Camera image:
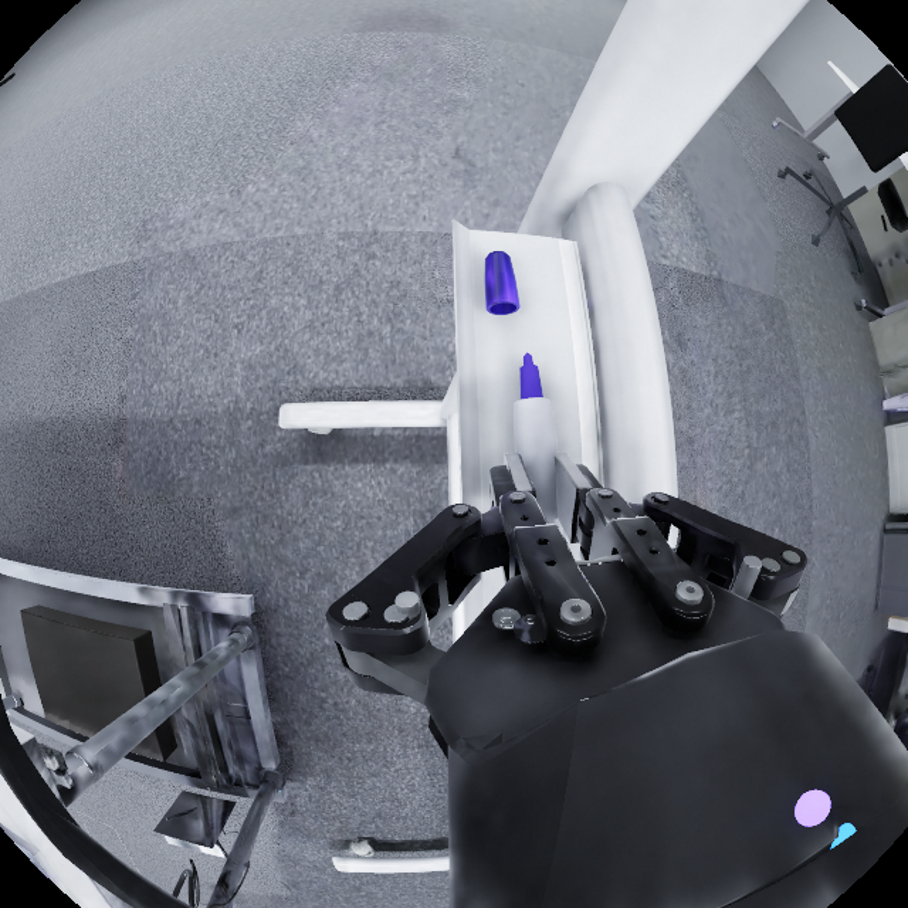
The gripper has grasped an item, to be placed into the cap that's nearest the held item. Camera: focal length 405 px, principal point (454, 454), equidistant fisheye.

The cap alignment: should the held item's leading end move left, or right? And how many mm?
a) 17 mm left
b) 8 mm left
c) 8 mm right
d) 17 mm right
b
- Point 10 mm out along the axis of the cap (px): (505, 329)
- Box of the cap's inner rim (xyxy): [490, 302, 516, 314]
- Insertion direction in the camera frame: [-0.06, -0.99, 0.09]
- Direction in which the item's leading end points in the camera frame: [-0.06, -0.99, 0.08]
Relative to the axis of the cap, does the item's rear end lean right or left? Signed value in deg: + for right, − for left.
0
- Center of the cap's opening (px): (503, 308)
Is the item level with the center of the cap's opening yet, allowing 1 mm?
No
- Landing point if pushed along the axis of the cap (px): (522, 309)
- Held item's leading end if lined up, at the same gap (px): (507, 351)
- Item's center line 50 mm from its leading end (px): (537, 467)
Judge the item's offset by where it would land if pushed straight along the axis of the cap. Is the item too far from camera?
Yes
